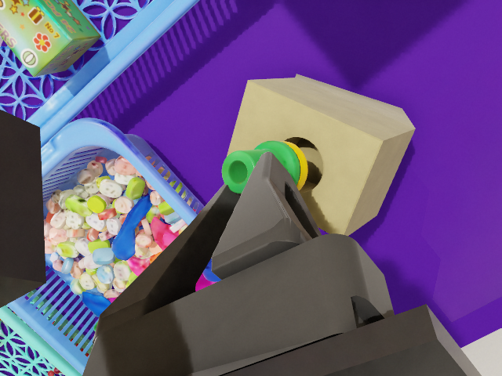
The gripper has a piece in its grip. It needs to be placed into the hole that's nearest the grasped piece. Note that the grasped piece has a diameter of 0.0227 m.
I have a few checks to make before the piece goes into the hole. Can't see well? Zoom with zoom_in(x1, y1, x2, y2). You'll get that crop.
zoom_in(210, 100, 360, 250)
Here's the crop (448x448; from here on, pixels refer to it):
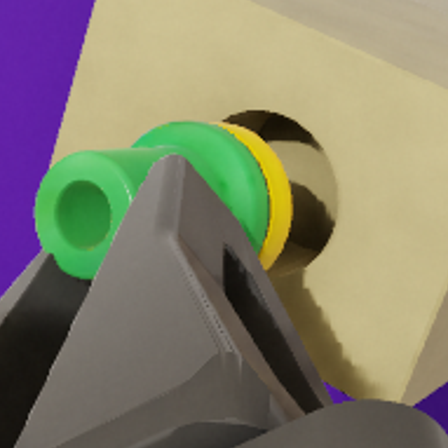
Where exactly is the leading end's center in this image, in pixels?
(220, 205)
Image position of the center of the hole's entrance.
(261, 194)
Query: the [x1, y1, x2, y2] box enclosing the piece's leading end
[152, 123, 293, 287]
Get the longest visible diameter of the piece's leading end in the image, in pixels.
165 px
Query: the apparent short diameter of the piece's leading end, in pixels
140 px
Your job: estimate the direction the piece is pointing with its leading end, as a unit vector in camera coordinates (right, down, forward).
[0.58, -0.07, 0.81]
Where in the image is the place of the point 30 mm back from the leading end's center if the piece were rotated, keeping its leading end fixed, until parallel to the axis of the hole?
(92, 249)
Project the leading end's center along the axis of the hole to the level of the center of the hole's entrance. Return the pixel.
(275, 186)
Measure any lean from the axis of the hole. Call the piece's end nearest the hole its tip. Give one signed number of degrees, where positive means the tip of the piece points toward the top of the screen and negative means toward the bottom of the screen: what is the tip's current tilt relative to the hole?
-8
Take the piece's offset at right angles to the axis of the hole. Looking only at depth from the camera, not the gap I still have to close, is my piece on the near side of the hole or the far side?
It's on the near side.
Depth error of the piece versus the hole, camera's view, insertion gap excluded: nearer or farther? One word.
nearer
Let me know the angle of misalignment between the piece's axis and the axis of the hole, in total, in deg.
8 degrees
